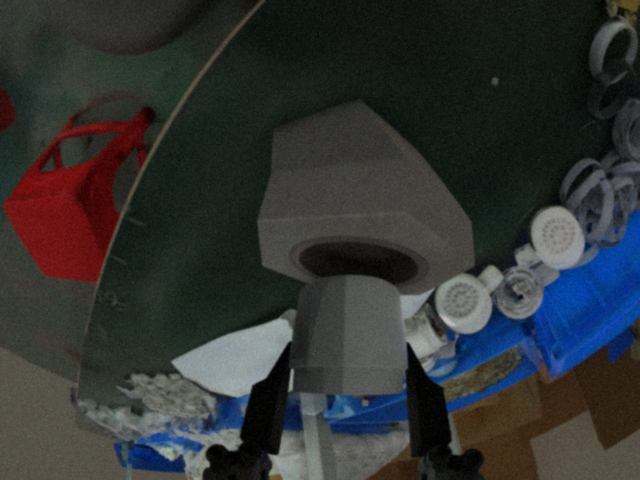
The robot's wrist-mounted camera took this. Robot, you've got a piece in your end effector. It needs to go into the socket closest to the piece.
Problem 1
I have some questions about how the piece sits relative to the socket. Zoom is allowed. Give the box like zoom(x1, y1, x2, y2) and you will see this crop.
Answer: zoom(240, 170, 490, 420)
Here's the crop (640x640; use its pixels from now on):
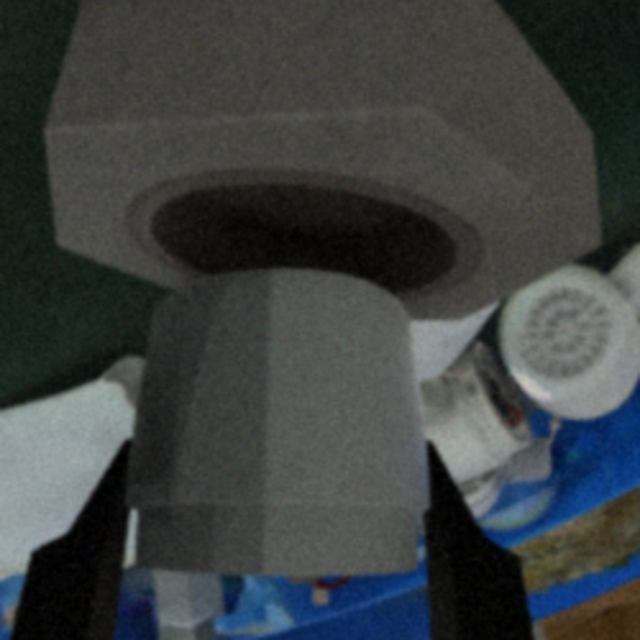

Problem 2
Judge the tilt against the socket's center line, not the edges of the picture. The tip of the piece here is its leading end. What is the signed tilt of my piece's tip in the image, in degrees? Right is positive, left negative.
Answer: -6°

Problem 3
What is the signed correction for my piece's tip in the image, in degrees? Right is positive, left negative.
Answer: 6°

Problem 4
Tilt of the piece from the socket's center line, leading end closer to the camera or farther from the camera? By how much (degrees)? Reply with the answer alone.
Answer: 4° farther

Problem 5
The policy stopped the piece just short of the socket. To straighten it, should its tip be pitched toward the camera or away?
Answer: Its tip should be pitched toward the camera.

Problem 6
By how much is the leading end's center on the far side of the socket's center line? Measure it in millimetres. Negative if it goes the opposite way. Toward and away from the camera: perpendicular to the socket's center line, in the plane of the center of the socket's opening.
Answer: 22.9

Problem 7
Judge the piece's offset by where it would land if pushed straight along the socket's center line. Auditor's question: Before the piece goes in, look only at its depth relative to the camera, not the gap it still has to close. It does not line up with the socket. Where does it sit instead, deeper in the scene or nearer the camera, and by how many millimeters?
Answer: Deeper in the scene, 22.9 mm
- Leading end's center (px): (280, 310)
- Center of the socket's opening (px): (302, 251)
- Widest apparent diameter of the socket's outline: 308 px
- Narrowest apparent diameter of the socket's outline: 110 px
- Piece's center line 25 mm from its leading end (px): (279, 424)
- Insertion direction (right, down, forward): [0.15, -0.90, 0.42]
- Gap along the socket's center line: 5.6 mm
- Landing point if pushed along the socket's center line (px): (283, 285)
